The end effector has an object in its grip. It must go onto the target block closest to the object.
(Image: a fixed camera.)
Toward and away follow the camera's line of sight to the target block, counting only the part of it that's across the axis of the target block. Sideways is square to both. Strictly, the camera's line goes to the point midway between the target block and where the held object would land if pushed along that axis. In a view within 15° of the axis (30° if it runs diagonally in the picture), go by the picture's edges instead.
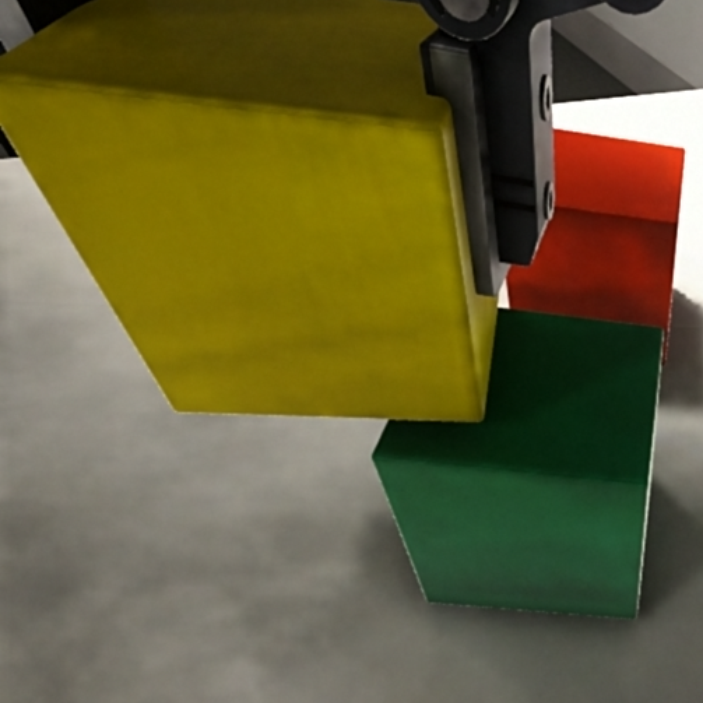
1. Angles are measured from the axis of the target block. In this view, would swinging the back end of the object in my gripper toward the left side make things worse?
No

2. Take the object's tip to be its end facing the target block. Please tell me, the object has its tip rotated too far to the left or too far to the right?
Too far to the left.

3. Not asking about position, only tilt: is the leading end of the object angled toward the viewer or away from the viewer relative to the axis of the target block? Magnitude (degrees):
toward, 1°

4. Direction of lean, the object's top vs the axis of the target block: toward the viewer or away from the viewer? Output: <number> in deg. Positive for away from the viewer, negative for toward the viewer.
+1

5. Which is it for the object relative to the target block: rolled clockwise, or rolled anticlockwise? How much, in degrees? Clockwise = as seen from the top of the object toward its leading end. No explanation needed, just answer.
anticlockwise, 8°

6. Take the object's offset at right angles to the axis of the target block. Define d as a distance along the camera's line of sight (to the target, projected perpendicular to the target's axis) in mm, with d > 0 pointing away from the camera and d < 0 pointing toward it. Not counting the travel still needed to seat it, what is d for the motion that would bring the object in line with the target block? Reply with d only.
-15.6

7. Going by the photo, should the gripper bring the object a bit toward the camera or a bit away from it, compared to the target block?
A bit toward the camera, 15.6 mm.

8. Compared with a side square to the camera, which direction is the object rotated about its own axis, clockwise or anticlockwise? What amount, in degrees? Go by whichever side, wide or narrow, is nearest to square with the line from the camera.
clockwise, 19°

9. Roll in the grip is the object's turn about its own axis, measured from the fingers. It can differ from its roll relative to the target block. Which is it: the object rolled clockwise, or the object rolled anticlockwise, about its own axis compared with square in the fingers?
anticlockwise
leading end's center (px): [362, 335]
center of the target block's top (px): [535, 382]
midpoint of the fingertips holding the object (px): [340, 257]
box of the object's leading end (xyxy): [172, 259, 502, 424]
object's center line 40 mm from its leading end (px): [296, 108]
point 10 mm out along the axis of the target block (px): [531, 341]
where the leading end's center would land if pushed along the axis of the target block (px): [368, 351]
